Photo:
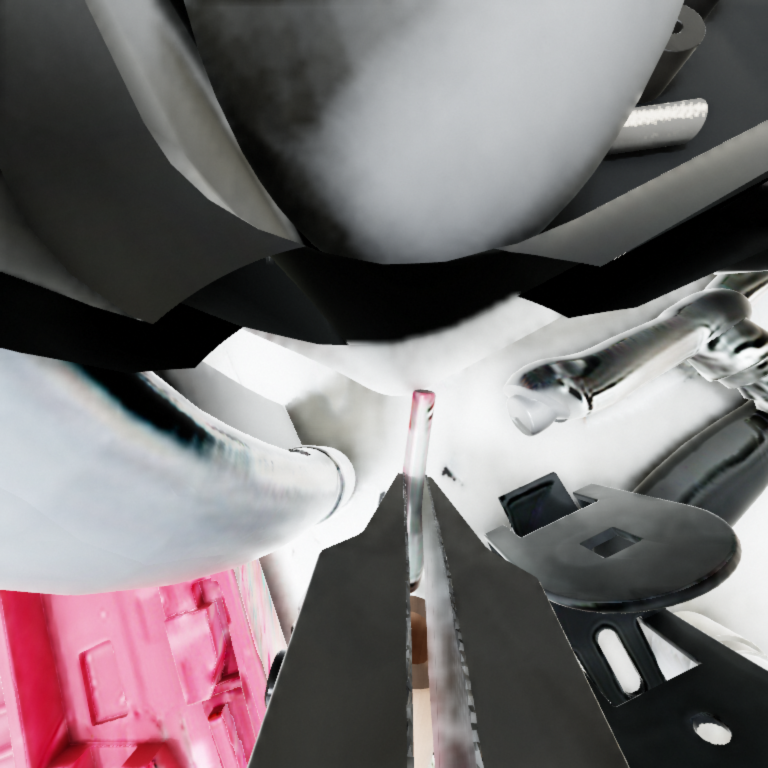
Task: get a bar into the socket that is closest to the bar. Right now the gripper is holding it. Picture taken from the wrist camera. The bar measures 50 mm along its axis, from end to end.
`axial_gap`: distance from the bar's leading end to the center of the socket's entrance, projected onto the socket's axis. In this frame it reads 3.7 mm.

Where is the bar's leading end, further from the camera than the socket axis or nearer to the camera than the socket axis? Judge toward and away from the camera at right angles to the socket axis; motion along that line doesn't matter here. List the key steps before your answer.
Leading end at (402, 580), socket at (411, 635)
Gap along the axis ≈ 3.7 mm
Pushed straight in, it lands at (400, 591)
Its miss has a component of 39.4 px further from the camera
Scale that way ≈ 4.05 px/mm
Offset = 39.4 / 4.05 = 9.7 mm
Answer: further
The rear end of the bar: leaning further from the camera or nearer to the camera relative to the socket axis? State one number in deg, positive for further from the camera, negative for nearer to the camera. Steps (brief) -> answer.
If it were straight, the bar would be seen about 40° from end-on
It's seen about 50° from end-on
Its rear end leans 50 - 40 = 10° further from the camera, so its leading end points nearer to the camera
Answer: 10
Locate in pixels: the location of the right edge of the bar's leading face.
(420, 585)
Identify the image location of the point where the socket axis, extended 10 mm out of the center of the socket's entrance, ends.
(417, 603)
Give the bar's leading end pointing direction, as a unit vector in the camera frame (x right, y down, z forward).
[-0.11, 0.99, 0.13]
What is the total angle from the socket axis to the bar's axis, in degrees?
10
